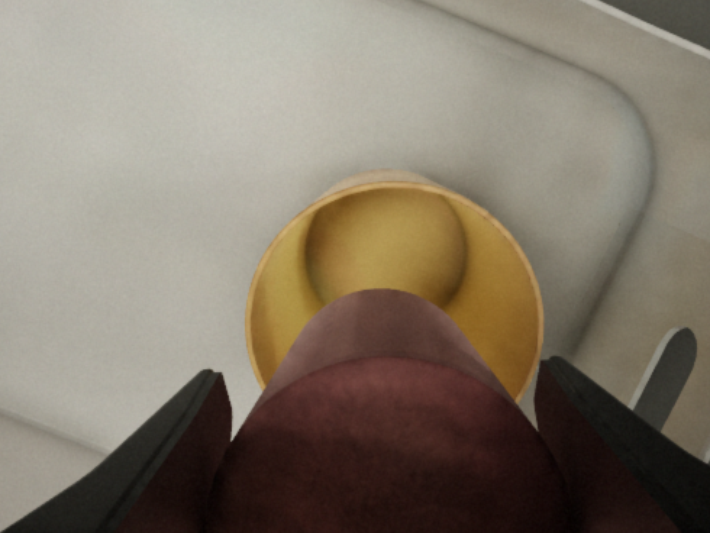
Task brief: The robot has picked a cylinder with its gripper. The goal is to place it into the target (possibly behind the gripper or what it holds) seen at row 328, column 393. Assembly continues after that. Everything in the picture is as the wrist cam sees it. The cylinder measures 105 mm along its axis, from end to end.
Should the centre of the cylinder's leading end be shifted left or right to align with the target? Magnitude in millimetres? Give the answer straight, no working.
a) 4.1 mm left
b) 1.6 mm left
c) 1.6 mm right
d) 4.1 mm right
d
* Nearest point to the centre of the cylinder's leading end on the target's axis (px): [398, 369]
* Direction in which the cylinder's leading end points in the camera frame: [0.05, 0.03, 1.00]
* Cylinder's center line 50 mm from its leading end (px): [383, 436]
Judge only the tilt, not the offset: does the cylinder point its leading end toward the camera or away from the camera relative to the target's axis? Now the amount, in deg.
Away, 13 degrees
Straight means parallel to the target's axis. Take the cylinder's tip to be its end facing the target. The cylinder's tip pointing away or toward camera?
away
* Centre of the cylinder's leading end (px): [381, 385]
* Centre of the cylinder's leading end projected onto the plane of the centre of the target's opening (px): [378, 342]
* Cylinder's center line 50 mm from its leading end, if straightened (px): [387, 497]
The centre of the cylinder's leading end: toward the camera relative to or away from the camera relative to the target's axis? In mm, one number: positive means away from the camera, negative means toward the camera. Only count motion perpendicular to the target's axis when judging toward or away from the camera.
3.5
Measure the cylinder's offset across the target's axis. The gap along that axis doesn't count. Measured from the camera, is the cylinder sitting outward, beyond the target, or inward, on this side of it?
Outward
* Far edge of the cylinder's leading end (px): [389, 482]
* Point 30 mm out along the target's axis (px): [398, 373]
